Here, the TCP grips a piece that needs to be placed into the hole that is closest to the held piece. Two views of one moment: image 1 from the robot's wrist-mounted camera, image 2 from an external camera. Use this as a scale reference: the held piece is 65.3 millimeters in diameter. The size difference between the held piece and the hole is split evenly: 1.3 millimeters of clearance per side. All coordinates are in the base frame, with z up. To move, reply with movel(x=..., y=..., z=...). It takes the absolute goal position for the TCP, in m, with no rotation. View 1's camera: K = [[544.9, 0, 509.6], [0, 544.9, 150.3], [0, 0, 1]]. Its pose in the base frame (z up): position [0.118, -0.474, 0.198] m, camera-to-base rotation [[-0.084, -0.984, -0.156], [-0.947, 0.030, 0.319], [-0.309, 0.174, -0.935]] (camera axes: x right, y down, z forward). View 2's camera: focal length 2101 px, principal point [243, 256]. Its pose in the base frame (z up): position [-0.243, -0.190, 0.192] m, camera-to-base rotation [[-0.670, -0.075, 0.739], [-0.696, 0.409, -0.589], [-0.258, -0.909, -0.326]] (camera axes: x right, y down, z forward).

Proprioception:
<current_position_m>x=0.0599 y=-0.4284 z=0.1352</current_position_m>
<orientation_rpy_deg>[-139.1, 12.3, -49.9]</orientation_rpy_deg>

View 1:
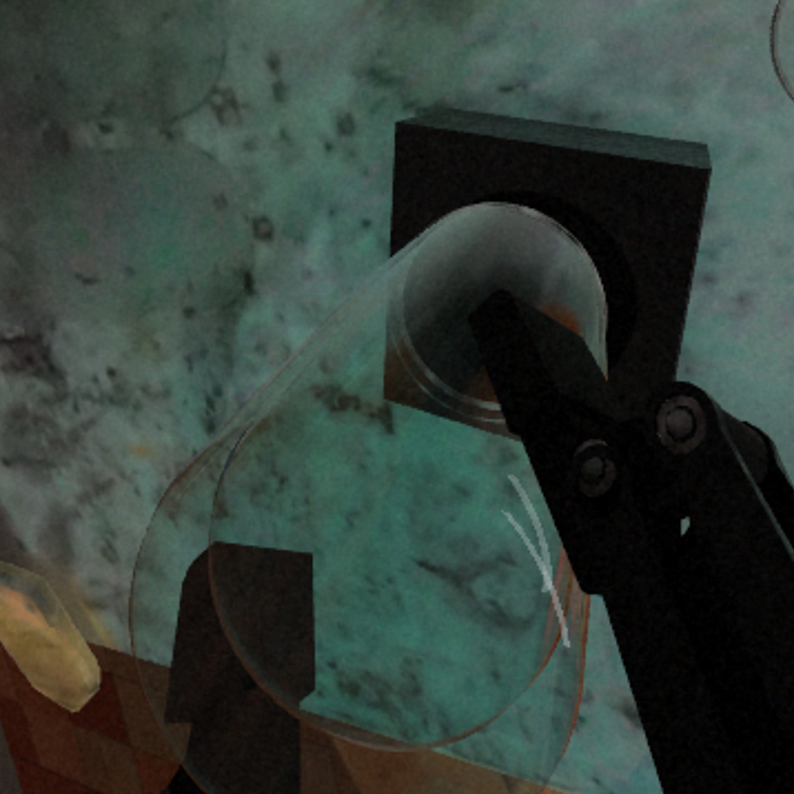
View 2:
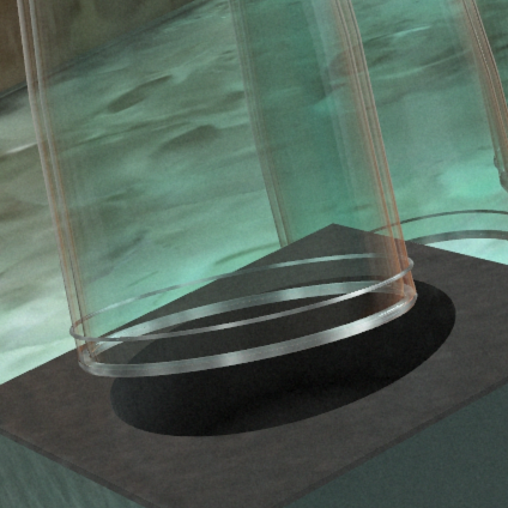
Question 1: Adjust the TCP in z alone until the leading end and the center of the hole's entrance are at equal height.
movel(x=0.0599, y=-0.4284, z=0.1277)
